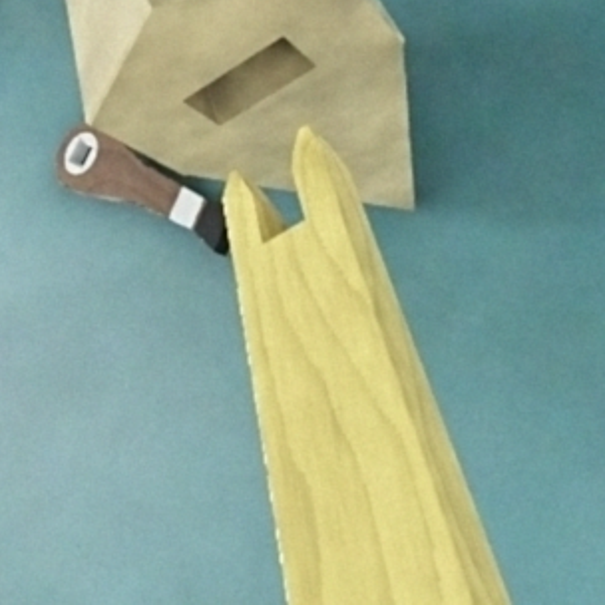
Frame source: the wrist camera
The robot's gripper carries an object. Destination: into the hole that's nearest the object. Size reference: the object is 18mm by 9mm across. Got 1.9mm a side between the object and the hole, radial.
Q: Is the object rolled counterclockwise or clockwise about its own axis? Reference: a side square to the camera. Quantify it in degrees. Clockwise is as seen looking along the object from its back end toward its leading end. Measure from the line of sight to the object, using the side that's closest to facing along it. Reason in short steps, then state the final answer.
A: Across its leading end, its midline runs from x=239, y=183 to x=320, y=133
Square to the camera, that would run from x=230, y=170 to x=328, y=147
So it's rolled about 25° counterclockwise
Answer: Counterclockwise, 25 degrees

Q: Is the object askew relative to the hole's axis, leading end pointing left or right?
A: Right

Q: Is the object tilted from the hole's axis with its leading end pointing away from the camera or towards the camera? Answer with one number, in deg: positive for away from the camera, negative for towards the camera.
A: 14
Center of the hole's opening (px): x=249, y=83
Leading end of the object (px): x=279, y=159
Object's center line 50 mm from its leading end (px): x=379, y=541
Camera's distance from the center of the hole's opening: 12.4 cm
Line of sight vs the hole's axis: 56 degrees
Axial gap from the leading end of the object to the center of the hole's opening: 15.7 mm
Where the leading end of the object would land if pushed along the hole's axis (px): x=249, y=83
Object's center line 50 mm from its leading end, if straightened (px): x=434, y=555
